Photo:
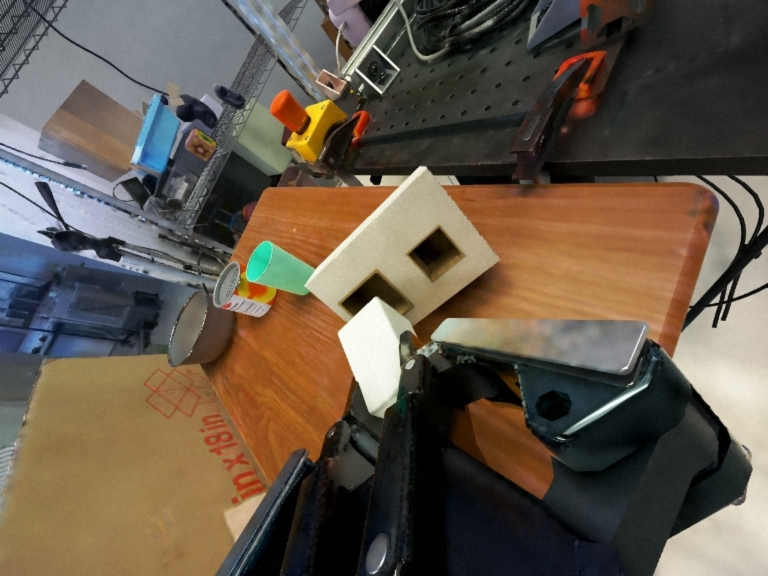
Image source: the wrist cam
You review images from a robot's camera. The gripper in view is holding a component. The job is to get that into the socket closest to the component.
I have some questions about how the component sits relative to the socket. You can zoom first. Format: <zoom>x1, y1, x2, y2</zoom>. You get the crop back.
<zoom>310, 250, 480, 420</zoom>
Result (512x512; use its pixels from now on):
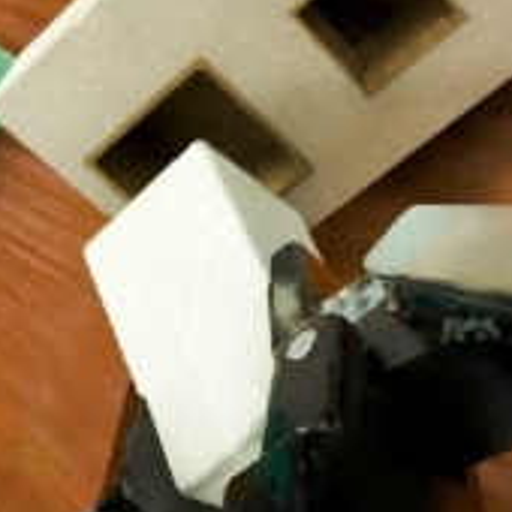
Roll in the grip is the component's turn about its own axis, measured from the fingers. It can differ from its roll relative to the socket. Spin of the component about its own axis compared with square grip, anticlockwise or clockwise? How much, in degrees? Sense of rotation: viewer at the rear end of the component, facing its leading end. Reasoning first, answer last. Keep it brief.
Across its leading end, its midline runs from (137, 280) to (251, 174)
Square in the fingers, that would run from (137, 279) to (252, 174)
So it's rolled about 1° anticlockwise
=> 1° anticlockwise
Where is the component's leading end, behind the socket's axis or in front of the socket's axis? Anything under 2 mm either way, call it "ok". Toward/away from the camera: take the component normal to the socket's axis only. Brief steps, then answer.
Leading end at (193, 228), socket at (199, 166)
Gap along the axis ≈ 19.8 mm
Pushed straight in, it lands at (197, 182)
Its miss has a component of 16.5 px away from the viewer
Scale that way ≈ 3.67 px/mm
Offset = 16.5 / 3.67 = 4.5 mm
=> behind
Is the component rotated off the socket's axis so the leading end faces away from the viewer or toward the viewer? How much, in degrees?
8° toward
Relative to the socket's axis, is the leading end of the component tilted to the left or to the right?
left
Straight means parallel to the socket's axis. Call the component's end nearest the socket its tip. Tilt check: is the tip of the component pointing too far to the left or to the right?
left
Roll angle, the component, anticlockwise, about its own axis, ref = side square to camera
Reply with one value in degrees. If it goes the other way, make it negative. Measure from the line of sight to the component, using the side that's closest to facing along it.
+25
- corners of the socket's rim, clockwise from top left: (91, 162), (200, 65), (306, 169), (197, 255)
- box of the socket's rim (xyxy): [91, 65, 306, 255]
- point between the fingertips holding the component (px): (248, 345)
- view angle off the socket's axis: 29°
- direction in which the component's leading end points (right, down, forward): [-0.32, -0.54, 0.78]
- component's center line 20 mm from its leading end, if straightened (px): (188, 285)
